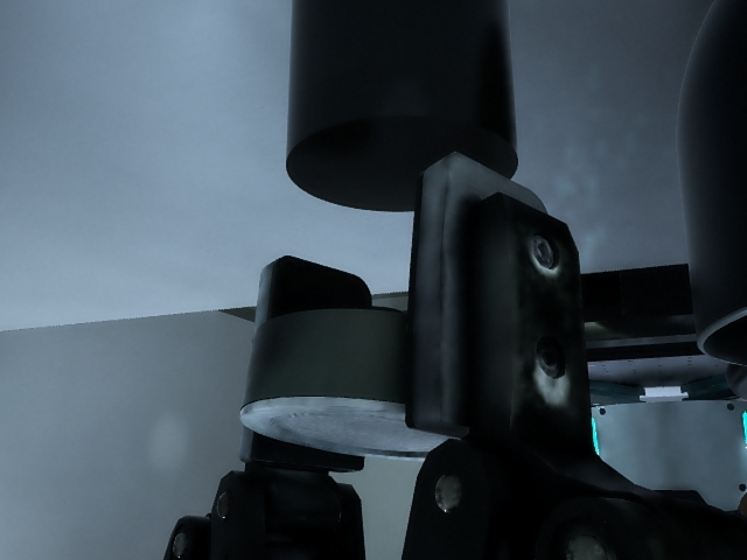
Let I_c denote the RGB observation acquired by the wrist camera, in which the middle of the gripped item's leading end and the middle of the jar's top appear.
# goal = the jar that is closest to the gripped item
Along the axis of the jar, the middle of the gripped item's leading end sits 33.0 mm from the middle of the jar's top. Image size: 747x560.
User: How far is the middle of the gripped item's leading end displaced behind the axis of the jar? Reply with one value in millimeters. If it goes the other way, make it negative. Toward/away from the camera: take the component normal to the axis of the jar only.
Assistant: -4.0
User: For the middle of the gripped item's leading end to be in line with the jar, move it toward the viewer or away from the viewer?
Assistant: away
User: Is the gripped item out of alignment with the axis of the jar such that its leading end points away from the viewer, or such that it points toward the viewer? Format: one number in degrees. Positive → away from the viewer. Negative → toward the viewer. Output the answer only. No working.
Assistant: 9
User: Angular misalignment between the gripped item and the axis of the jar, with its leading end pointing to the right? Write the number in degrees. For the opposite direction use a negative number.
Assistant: 6
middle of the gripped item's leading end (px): [382, 355]
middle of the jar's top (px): [401, 171]
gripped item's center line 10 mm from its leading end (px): [375, 418]
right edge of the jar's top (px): [517, 170]
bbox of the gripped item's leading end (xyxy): [254, 308, 513, 389]
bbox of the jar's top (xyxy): [286, 116, 518, 211]
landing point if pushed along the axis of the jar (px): [382, 162]
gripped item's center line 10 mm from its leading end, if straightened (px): [382, 420]
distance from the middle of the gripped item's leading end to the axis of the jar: 5.2 mm
